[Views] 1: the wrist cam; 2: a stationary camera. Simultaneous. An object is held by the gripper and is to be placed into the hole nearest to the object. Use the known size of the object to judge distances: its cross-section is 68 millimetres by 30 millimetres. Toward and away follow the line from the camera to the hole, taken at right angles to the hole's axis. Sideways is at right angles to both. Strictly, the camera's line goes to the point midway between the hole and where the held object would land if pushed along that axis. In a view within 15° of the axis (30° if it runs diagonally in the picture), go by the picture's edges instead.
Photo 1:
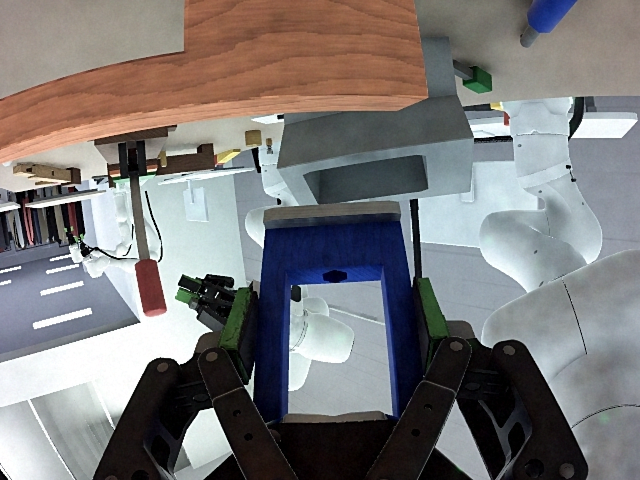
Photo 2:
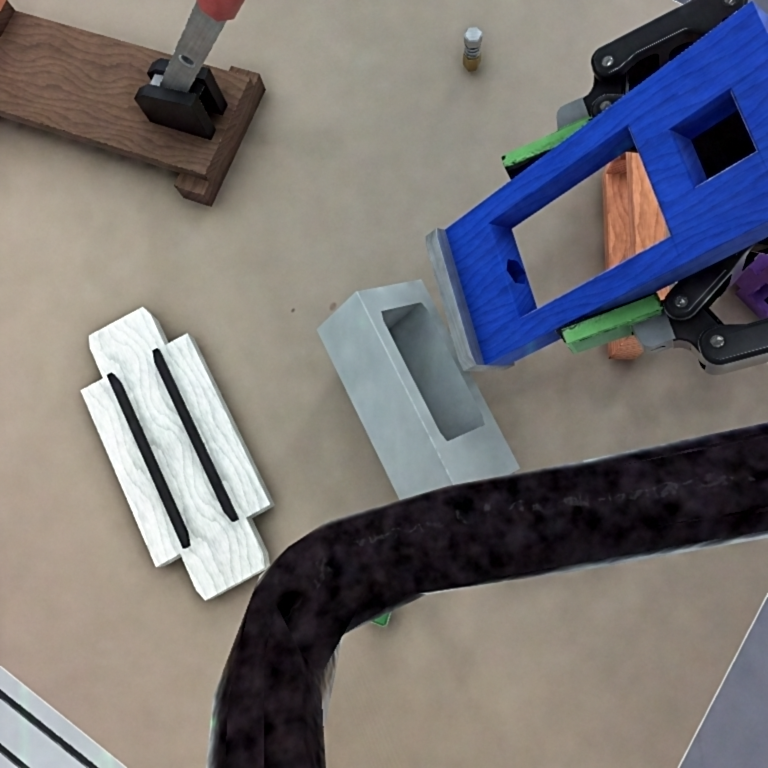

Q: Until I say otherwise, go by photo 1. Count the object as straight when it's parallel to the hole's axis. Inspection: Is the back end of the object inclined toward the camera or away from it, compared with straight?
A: The back end is inclined 3° toward the camera.
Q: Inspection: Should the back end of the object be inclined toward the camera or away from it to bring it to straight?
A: The back end should be inclined 3° away from the camera.
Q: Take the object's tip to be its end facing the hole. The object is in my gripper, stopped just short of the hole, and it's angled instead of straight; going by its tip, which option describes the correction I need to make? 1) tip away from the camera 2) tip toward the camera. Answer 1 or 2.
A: 2
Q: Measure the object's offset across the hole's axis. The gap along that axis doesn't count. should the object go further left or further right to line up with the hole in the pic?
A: further right
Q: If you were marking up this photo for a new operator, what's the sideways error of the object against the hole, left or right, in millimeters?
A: Left, 20 mm
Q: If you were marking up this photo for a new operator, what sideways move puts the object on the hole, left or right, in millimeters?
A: Right, 20 mm
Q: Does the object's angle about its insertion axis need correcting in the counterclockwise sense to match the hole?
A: Yes.
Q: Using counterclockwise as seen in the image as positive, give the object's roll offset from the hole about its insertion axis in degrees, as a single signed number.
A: -13
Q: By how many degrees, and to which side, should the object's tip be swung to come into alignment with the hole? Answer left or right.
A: 4 degrees, right
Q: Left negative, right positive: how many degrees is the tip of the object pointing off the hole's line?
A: -4°
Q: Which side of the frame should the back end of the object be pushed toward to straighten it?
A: Left
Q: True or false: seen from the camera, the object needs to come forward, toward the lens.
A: False
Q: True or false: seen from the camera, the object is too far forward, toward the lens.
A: True
